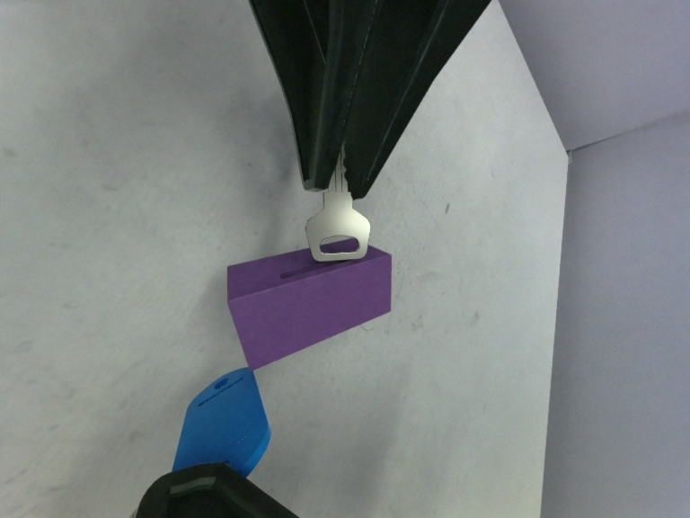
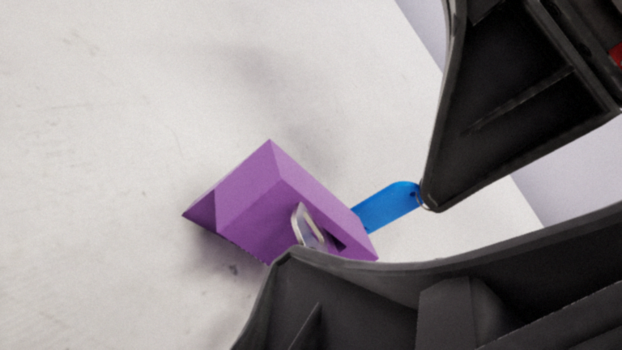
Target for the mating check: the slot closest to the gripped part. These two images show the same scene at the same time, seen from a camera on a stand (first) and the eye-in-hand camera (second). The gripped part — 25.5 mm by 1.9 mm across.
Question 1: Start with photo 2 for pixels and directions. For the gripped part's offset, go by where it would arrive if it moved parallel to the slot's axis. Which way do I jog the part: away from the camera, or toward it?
away
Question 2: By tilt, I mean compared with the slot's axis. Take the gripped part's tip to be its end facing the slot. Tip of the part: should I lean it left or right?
Left.
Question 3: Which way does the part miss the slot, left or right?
left
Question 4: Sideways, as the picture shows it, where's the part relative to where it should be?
Too far left
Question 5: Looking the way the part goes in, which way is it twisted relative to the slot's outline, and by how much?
Clockwise, 12°
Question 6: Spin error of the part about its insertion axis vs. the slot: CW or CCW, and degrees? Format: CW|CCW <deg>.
CW 12
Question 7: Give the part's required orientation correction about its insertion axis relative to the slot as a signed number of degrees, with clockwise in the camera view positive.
-12°
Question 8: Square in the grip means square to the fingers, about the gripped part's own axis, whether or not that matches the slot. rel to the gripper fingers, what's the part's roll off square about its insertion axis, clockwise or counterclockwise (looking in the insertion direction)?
clockwise
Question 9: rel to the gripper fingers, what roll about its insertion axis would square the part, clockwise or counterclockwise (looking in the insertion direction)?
counterclockwise
